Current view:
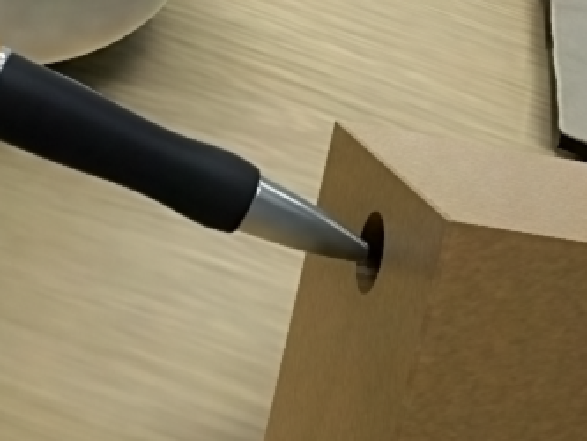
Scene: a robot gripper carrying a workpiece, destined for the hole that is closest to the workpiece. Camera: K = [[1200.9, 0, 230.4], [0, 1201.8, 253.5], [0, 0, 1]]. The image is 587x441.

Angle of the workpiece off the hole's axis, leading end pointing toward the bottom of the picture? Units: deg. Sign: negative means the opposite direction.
14.4
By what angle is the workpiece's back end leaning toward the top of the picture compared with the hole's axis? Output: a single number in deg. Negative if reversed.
14.4
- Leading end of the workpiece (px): (365, 253)
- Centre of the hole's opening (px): (369, 252)
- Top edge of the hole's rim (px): (376, 210)
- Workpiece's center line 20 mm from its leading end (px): (228, 193)
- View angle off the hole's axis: 72.5°
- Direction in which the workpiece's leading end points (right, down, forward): [0.90, 0.39, 0.19]
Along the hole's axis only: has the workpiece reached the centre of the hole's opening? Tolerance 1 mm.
Yes
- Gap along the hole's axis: 0.0004 m
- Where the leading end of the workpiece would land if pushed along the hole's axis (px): (369, 254)
